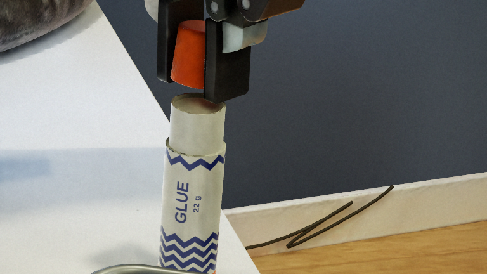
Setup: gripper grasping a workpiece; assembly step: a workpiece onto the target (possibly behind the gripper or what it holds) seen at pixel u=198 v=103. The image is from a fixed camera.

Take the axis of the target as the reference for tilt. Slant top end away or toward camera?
toward
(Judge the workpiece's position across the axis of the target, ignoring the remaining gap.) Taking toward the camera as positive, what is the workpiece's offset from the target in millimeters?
-13.2 mm
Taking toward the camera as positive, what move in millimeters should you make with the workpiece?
13.2 mm
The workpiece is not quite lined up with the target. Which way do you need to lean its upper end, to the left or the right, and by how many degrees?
To the left, 4.8°
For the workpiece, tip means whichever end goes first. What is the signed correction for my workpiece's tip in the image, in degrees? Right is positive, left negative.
4.8°
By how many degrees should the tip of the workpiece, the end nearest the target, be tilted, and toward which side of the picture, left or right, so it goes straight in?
4.8° to the right
